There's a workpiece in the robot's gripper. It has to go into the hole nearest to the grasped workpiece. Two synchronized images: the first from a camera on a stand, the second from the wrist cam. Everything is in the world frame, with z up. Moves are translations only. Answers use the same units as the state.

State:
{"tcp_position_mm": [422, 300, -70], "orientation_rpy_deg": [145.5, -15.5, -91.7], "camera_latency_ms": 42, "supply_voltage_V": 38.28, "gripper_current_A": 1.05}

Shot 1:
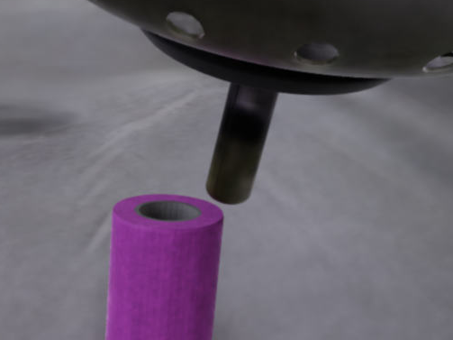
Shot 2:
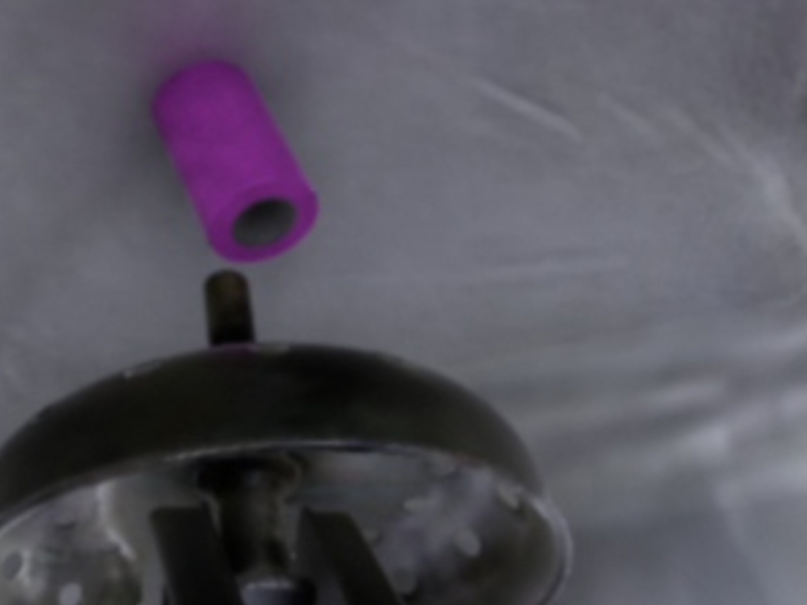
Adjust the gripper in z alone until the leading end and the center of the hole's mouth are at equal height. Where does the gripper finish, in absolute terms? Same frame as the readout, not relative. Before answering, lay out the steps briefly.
Now at [422, 300, -70]
Move by [0, 0, -4]
x: 422 + 0 = 422
y: 300 + 0 = 300
z: -70 - 4 = -74
So: [422, 300, -74]
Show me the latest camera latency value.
42 ms
